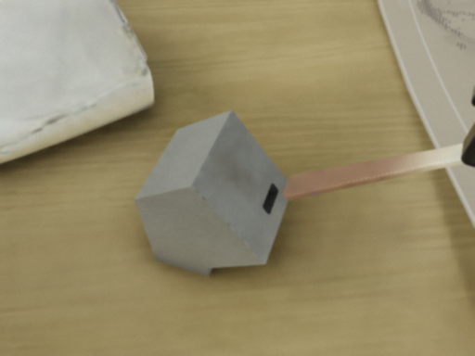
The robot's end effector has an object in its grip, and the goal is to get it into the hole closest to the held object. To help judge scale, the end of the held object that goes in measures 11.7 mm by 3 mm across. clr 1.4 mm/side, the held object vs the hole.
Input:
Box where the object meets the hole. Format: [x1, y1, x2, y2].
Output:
[200, 120, 410, 330]
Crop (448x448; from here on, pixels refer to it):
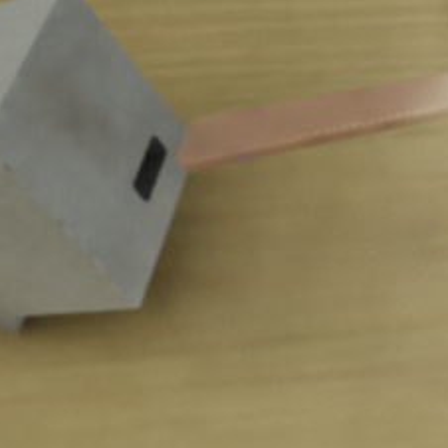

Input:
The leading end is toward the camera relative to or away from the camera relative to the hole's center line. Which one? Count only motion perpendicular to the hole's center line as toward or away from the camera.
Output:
Toward

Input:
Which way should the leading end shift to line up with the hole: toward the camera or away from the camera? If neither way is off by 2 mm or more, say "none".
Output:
Away

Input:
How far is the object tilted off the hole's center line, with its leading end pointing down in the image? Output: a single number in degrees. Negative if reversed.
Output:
0.3

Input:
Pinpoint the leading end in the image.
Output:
(183, 146)

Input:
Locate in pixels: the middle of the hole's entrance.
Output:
(150, 168)

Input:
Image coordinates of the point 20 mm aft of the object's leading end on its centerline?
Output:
(277, 128)

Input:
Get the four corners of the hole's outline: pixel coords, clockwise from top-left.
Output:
(153, 132), (167, 150), (147, 204), (132, 186)

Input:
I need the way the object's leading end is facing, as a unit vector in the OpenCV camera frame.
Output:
[-0.75, 0.18, 0.64]

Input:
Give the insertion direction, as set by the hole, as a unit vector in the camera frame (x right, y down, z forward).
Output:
[-0.75, 0.17, 0.64]

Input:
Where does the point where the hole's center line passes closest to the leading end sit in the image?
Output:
(210, 157)

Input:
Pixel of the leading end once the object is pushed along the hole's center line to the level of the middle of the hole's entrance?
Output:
(122, 158)
